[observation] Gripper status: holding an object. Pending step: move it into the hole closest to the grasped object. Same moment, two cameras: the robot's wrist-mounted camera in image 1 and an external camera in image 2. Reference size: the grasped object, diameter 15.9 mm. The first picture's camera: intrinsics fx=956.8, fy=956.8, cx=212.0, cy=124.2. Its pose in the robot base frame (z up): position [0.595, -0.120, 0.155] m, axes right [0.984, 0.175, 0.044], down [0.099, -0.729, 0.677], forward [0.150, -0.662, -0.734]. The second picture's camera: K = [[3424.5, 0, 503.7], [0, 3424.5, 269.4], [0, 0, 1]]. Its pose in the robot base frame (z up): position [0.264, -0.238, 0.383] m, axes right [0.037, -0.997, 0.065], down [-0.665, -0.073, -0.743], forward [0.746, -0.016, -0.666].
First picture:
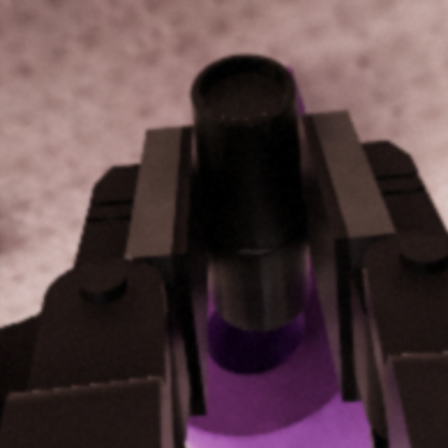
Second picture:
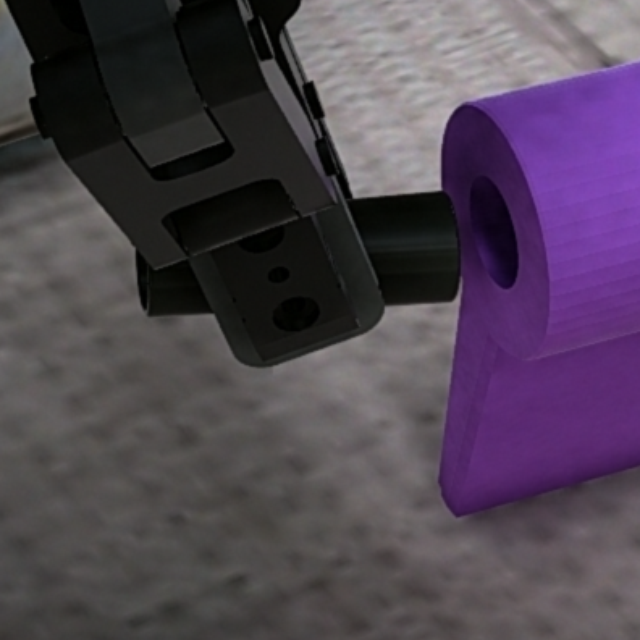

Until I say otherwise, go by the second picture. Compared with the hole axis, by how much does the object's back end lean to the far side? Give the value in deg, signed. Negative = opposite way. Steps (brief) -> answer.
If it were straight, the object would be seen about 70° from end-on
It's seen about 78° from end-on
Its back end leans 78 - 70 = 8° to the far side, so its leading end points to the near side
Answer: 8

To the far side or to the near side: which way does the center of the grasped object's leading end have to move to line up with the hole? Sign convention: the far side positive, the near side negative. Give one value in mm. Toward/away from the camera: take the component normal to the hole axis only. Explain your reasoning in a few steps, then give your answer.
The second picture: leading end at (448, 246), hole at (493, 232)
The first picture: leading end at (259, 289), hole at (254, 329)
Let g be the gap along the axis, d the offset away from the second picture's camera, and s the offset downward in the second picture
s ≈ 0.4 mm
In the second picture it looks 6.7 mm out along the axis: 0.94 g + 0.35 d = 6.7
In the first picture it looks 3.5 mm across the axis (right is positive): 0.88 d - 0.47 s = 3.5
Solving: g = 5.6 mm, d = 4.2 mm
Answer: -4.2
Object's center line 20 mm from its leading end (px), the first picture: (252, 208)
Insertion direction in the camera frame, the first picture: [0.29, 0.70, 0.66]
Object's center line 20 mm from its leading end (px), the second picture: (310, 257)
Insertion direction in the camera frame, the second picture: [0.91, -0.23, 0.35]
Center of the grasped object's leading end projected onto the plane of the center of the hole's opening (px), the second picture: (484, 237)
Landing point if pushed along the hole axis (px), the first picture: (268, 309)
